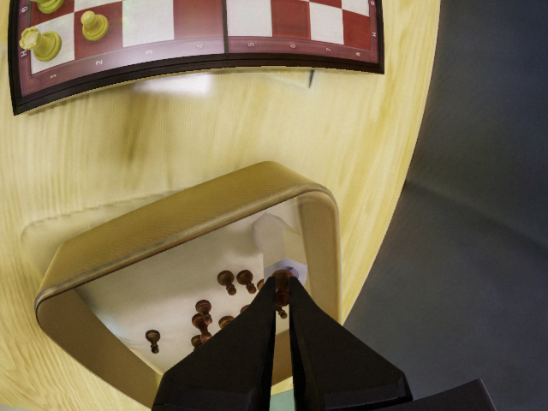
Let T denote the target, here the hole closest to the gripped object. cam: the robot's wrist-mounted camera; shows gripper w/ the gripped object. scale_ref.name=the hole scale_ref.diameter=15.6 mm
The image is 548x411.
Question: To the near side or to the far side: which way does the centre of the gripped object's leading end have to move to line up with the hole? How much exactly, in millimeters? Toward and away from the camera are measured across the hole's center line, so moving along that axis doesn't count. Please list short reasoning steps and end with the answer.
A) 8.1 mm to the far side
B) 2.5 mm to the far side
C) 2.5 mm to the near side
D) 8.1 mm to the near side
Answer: Leading end at (282, 279), hole at (285, 276)
Gap along the axis ≈ 10.5 mm
Pushed straight in, it lands at (280, 266)
Its miss has a component of 10.5 px to the near side
Scale that way ≈ 1.29 px/mm
Offset = 10.5 / 1.29 = 8.1 mm
Answer: A
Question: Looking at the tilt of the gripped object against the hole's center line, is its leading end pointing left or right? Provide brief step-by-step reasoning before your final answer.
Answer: Leading end at (282, 279)
20 mm back along its center line: (282, 303)
If it were straight, that would be at (285, 309)
The difference has a component of 2.5 px left
At about 2.21 px/mm, that's 2.5 / 2.21 = 1.1 mm
Its tail end leans asin(1.1 / 20) = 3° that way, so its leading end points right
Answer: Right
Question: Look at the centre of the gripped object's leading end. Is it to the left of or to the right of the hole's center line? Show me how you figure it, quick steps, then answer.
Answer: Leading end at (282, 279), hole at (285, 276)
Gap along the axis ≈ 10.5 mm
Pushed straight in, it lands at (280, 266)
Its miss has a component of 3.3 px left
Scale that way ≈ 1.79 px/mm
Offset = 3.3 / 1.79 = 1.8 mm
Answer: Left
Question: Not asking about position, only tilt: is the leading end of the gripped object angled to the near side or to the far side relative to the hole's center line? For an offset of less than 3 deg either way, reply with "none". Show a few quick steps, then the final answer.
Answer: Leading end at (282, 279)
20 mm back along its center line: (282, 303)
If it were straight, that would be at (285, 309)
The difference has a component of 5.8 px to the near side
At about 1.35 px/mm, that's 5.8 / 1.35 = 4.3 mm
Its tail end leans asin(4.3 / 20) = 12° that way, so its leading end points to the far side
Answer: Far side
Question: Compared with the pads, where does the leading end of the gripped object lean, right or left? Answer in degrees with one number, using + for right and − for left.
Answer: 0
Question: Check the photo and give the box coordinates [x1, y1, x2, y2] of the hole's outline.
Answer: [271, 266, 298, 285]
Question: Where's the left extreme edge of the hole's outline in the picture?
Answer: (271, 277)
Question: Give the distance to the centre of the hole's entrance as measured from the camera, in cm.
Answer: 14.5 cm
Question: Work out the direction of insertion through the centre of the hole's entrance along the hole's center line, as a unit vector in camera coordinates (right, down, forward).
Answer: [-0.05, -0.47, 0.88]
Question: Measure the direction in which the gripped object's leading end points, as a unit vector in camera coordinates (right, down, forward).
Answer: [0.03, -0.27, 0.96]
